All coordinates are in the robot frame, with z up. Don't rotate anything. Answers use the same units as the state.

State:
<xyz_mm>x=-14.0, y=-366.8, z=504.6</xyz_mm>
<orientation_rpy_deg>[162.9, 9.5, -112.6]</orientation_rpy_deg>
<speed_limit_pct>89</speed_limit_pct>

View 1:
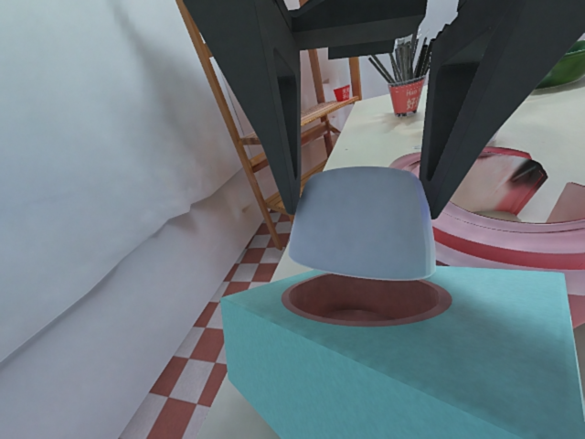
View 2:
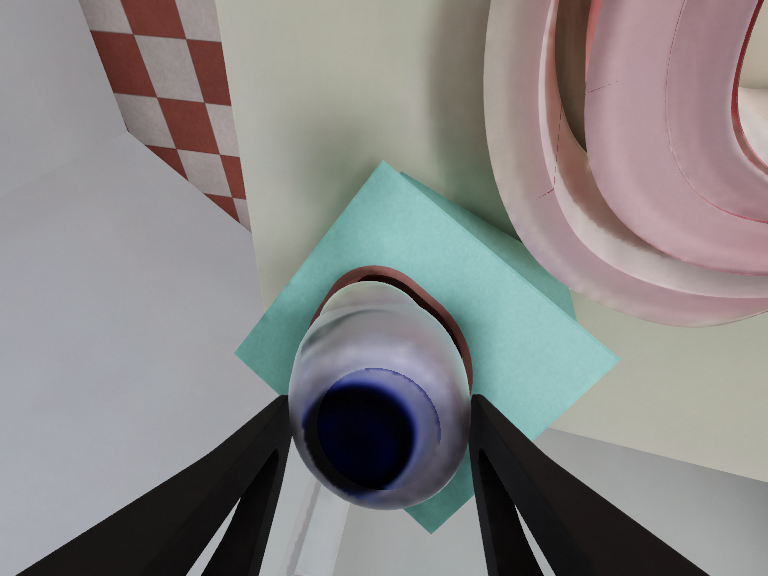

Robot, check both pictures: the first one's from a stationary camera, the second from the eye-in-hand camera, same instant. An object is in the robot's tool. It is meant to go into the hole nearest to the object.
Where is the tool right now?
x=-14.0, y=-366.8, z=504.6
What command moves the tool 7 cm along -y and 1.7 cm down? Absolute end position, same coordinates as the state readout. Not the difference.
x=-14.0, y=-436.8, z=487.6
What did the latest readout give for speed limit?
89%
